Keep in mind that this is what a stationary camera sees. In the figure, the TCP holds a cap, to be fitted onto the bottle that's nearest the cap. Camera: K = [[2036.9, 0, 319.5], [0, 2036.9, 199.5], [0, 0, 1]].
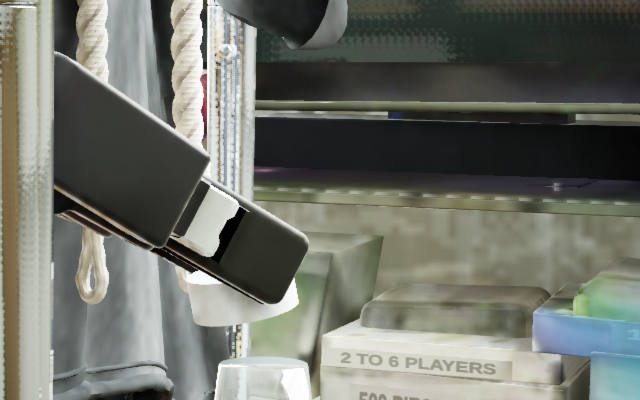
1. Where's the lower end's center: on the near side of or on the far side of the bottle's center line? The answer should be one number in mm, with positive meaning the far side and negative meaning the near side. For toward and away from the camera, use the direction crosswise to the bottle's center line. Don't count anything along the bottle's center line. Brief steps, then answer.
Lower end at [246, 311], bottle at [263, 364]
Gap along the axis ≈ 15.3 mm
Pushed straight on, it lands at [246, 365]
Its miss has a component of 1.3 px to the near side
Scale that way ≈ 0.63 px/mm
Offset = 1.3 / 0.63 = 2.1 mm
Answer: -2.1
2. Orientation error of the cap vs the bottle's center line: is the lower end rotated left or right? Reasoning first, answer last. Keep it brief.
Lower end at [246, 311]
10 mm back along its center line: [239, 276]
If it were straight, that would be at [246, 275]
The difference has a component of 6.7 px left
At about 3.6 px/mm, that's 6.7 / 3.6 = 1.9 mm
Its top leans asin(1.9 / 10) = 11° that way, so its lower end points right
Answer: right
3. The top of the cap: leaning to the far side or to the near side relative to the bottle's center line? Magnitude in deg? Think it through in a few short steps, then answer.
If it were straight, the cap would be seen about 81° from end-on
It's seen about 77° from end-on
Its top leans 81 - 77 = 4° to the near side, so its lower end points to the far side
Answer: near side, 4°
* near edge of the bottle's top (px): [263, 372]
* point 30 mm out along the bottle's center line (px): [264, 258]
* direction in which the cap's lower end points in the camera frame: [0.17, 0.97, 0.17]
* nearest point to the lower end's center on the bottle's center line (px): [263, 310]
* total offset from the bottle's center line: 5.3 mm
